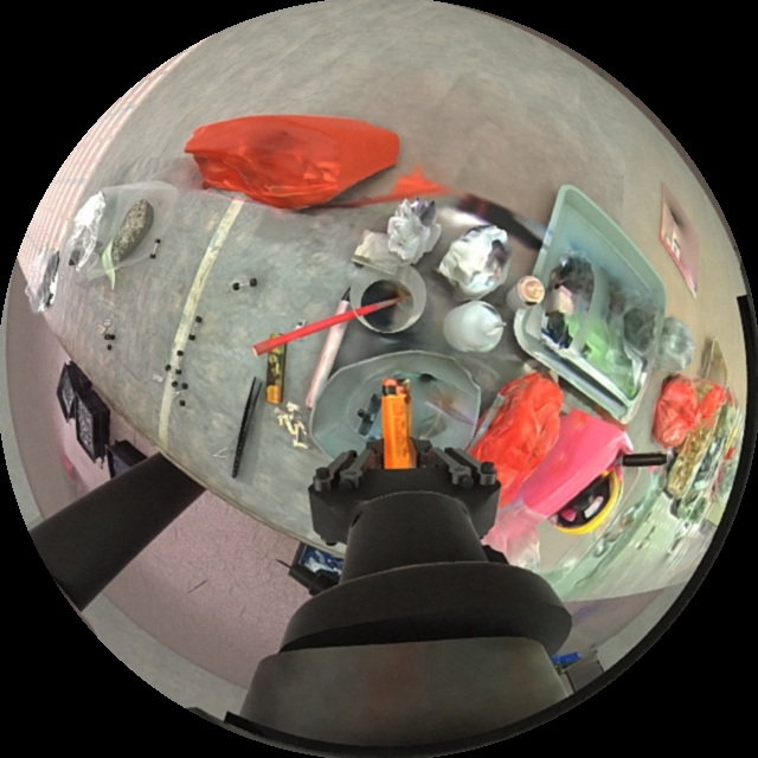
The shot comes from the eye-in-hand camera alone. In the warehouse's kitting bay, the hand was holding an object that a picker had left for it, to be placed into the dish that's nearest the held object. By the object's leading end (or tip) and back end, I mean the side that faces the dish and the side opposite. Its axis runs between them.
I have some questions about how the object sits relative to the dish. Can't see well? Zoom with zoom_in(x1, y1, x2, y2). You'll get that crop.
zoom_in(220, 240, 560, 580)
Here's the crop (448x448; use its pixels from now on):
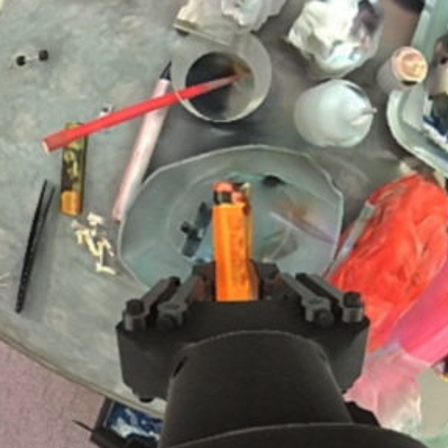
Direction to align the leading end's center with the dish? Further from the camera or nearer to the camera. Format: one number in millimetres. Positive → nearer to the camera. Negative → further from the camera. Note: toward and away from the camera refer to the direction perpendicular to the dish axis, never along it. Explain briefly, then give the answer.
Leading end at (232, 242), dish at (231, 235)
Gap along the axis ≈ 19.9 mm
Pushed straight in, it lands at (230, 233)
Its miss has a component of 1.8 px nearer to the camera
Scale that way ≈ 1.33 px/mm
Offset = 1.8 / 1.33 = 1.4 mm
Answer: -1.4
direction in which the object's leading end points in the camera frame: [0.03, -0.15, 0.99]
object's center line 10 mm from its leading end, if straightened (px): (232, 247)
